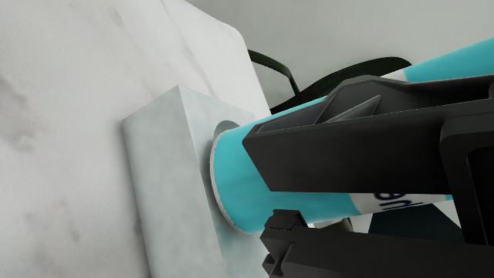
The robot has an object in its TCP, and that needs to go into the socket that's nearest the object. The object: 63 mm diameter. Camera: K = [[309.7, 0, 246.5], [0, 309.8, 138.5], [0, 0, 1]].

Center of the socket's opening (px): [243, 164]
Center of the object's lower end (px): [241, 180]
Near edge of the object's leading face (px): [213, 193]
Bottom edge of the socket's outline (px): [262, 209]
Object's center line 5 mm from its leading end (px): [248, 178]
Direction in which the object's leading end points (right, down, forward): [-0.85, 0.28, 0.45]
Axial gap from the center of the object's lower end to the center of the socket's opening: 3.8 mm
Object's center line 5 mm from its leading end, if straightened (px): [248, 177]

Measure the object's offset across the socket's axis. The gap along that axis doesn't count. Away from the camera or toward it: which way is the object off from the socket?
toward

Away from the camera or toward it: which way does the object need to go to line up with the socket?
away

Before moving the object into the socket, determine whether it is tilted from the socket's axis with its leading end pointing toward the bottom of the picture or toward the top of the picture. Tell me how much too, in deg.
Up, 6 deg

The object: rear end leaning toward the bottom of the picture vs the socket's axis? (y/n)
Yes
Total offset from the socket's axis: 19.9 mm
